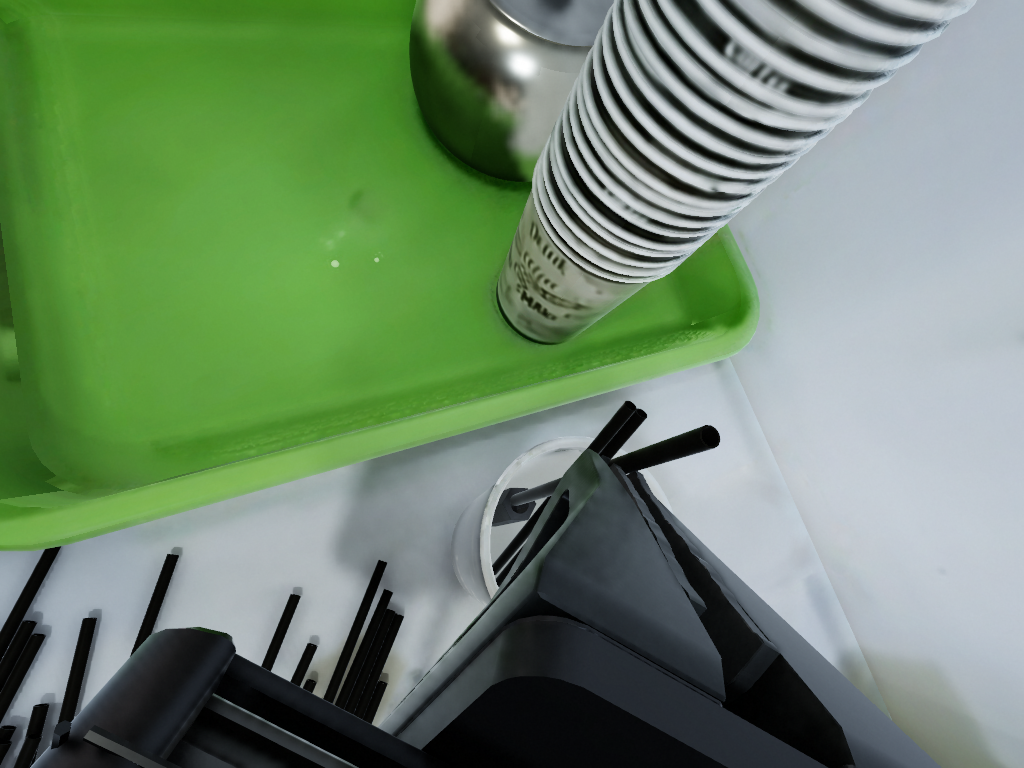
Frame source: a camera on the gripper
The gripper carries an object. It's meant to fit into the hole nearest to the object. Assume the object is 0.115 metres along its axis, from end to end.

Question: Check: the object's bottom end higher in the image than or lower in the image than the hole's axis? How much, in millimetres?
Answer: higher, 1.7 mm
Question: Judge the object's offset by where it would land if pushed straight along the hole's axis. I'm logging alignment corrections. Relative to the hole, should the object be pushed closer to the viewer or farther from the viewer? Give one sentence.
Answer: It should be pushed farther from the viewer.
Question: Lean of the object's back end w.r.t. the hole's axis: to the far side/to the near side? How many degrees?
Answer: 0°
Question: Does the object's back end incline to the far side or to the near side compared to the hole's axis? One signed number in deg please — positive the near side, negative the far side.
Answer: 0
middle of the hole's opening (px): (519, 503)
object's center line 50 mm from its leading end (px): (566, 483)
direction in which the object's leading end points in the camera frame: [-0.29, 0.30, 0.91]
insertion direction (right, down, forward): [-0.30, 0.31, 0.90]
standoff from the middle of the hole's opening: 2.1 mm
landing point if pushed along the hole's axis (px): (513, 500)
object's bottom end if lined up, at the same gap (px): (521, 503)
